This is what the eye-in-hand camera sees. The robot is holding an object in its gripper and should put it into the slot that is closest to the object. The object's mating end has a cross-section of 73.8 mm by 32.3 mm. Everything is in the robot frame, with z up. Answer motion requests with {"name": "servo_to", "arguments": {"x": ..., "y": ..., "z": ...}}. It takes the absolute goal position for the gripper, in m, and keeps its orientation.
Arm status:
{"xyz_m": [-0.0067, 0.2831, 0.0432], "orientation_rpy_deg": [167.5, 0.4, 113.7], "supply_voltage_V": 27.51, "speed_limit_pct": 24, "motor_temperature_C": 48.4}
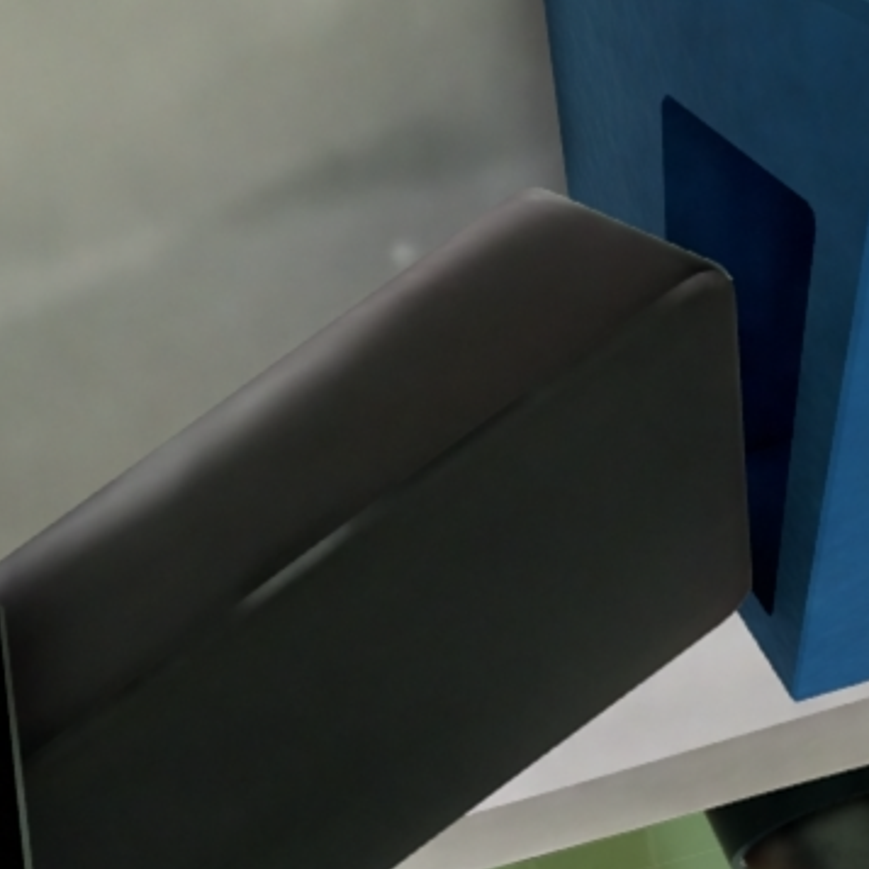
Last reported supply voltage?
27.51 V

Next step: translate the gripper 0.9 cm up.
{"name": "servo_to", "arguments": {"x": -0.0067, "y": 0.2831, "z": 0.0522}}
